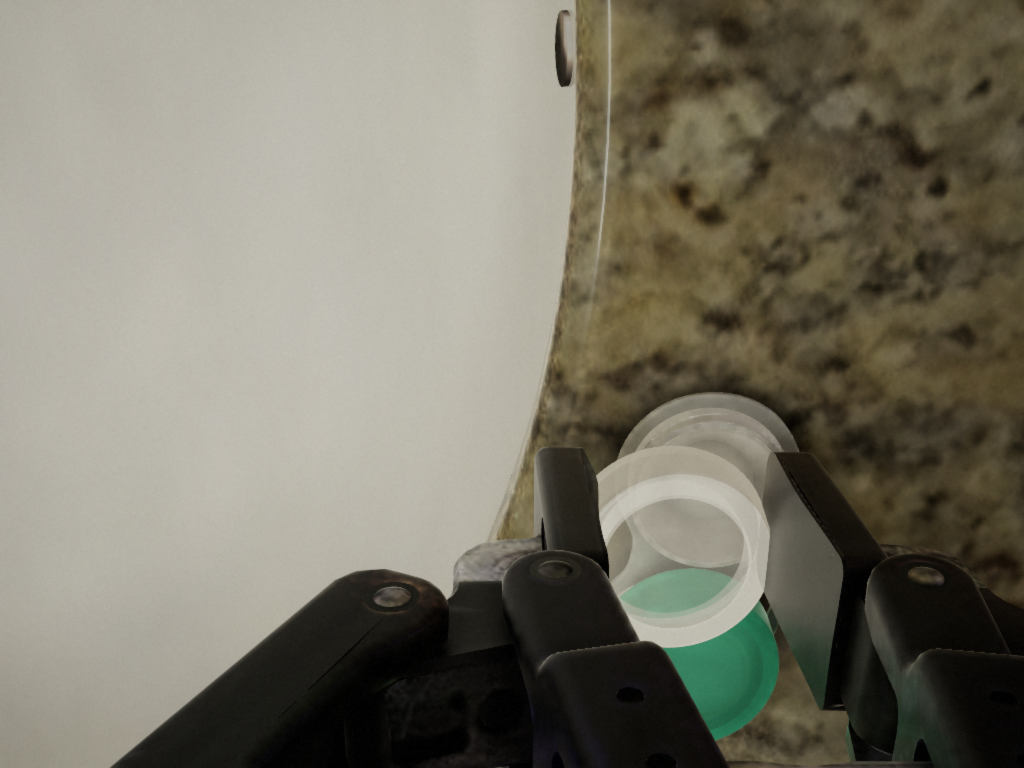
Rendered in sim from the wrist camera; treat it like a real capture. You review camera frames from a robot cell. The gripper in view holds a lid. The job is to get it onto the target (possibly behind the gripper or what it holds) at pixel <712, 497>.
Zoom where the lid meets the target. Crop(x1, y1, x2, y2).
crop(440, 270, 890, 720)
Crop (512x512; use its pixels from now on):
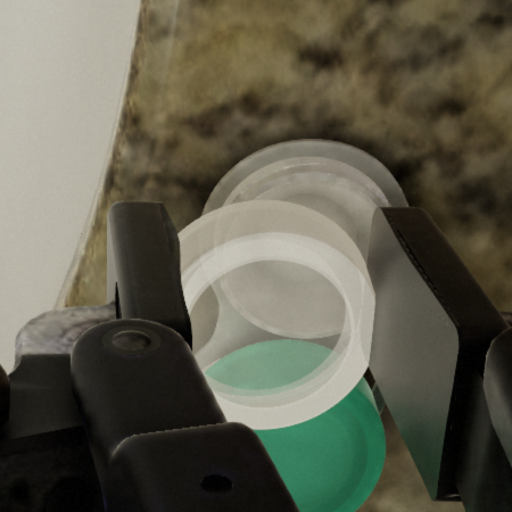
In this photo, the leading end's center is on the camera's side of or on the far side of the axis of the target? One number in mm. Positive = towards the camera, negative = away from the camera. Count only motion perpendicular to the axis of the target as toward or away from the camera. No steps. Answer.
-0.9
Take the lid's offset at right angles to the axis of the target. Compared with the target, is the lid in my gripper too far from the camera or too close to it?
It's too far from the camera.
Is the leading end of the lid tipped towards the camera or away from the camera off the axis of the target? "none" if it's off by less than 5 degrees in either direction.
none
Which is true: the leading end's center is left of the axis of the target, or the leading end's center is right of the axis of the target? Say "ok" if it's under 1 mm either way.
left
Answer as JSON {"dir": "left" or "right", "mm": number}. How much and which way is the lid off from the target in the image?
{"dir": "left", "mm": 8.5}
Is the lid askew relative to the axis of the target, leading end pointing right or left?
left
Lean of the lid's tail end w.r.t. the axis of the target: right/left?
right
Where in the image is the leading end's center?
(257, 304)
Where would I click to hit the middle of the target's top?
(309, 258)
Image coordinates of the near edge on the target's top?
(293, 173)
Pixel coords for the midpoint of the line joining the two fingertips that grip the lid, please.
(263, 265)
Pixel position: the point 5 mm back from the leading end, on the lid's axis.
(263, 321)
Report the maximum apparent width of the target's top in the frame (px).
190
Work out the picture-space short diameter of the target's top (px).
166
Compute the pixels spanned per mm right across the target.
7.0
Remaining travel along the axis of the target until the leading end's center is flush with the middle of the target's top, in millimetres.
8.8 mm
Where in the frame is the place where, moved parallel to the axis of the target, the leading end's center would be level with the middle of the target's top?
(252, 274)
